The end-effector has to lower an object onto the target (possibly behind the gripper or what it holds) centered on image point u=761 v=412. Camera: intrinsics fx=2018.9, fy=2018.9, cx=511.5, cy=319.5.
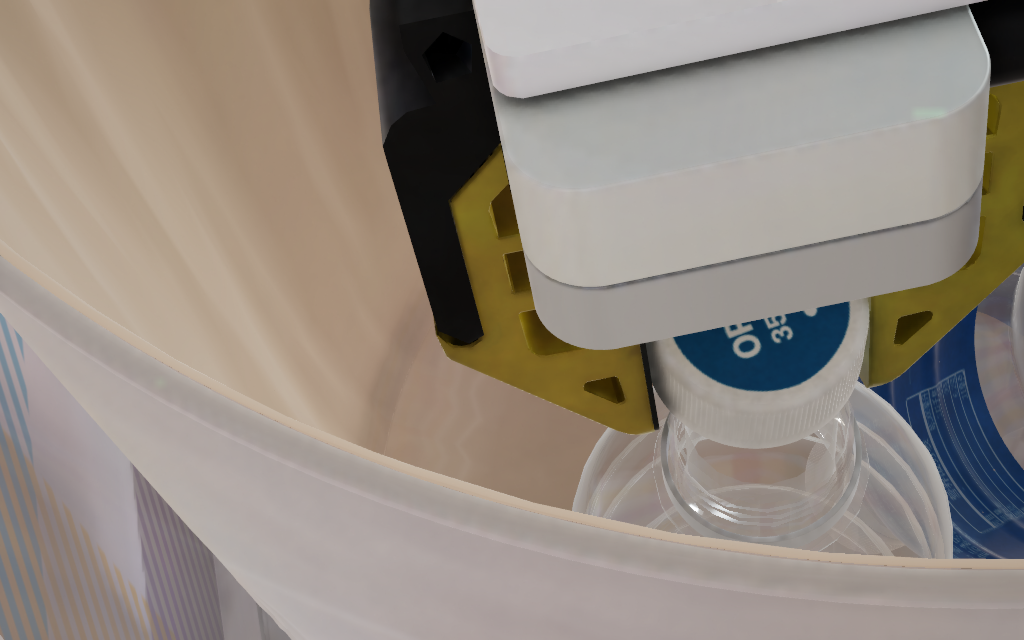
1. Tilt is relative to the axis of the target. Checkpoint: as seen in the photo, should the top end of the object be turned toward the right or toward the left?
left
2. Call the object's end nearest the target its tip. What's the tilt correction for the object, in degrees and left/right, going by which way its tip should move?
2° right
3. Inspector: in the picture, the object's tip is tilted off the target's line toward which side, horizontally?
Left
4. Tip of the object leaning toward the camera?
No
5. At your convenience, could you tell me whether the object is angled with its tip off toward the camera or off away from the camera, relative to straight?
Away
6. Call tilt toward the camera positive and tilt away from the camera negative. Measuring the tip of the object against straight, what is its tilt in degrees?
-5°
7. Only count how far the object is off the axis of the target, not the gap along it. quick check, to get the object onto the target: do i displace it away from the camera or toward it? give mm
toward the camera, 4.2 mm
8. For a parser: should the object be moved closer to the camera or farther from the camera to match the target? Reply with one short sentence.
It should be moved closer to the camera.
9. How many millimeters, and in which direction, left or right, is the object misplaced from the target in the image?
1.2 mm, left
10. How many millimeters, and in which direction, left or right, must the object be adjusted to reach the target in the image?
1.2 mm, right
